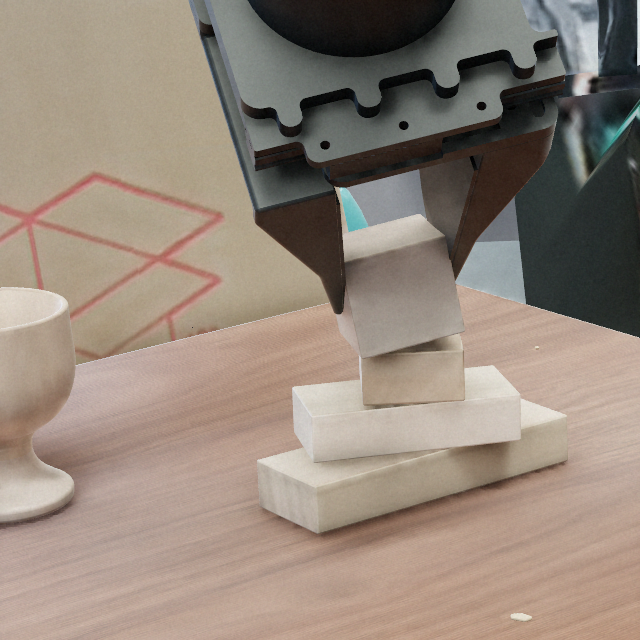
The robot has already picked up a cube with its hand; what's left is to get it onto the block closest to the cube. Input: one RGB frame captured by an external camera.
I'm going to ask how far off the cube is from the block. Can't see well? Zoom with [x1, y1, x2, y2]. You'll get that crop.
[320, 240, 520, 440]
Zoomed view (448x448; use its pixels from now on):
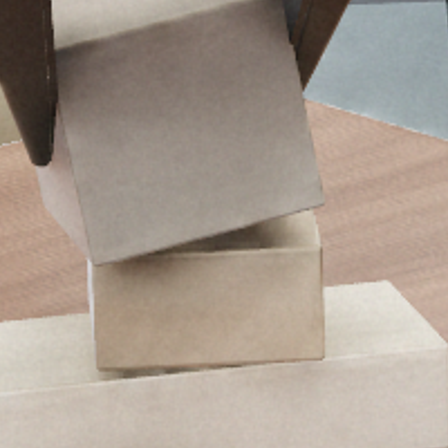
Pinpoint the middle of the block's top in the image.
(201, 217)
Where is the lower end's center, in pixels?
(183, 207)
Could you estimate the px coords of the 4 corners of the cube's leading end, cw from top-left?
(42, 209), (268, 148), (328, 206), (94, 269)
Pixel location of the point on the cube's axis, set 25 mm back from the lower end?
(143, 19)
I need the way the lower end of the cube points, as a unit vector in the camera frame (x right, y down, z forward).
[0.20, 0.93, 0.30]
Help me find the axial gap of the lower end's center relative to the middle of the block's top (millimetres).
2.7 mm
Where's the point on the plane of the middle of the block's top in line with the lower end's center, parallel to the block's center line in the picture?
(184, 228)
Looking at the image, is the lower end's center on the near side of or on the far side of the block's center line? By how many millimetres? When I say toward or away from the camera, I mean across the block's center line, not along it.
Near side, 4.4 mm
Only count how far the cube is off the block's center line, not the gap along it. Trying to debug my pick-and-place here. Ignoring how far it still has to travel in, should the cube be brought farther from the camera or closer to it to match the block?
Farther
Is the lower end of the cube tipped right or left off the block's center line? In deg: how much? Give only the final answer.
Right, 9 degrees
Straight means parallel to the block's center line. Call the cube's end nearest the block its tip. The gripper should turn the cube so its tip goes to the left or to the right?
So the tip goes to the left.
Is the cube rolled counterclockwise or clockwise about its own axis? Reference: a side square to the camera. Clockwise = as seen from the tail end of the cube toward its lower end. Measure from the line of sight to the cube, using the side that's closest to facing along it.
Counterclockwise
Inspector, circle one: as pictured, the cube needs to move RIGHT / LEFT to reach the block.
Right
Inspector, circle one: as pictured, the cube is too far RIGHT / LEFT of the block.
Left
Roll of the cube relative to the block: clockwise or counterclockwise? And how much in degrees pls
Counterclockwise, 11 degrees
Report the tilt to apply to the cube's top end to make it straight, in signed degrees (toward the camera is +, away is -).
-2°
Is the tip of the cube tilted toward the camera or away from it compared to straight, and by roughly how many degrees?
Away from the camera, 2°
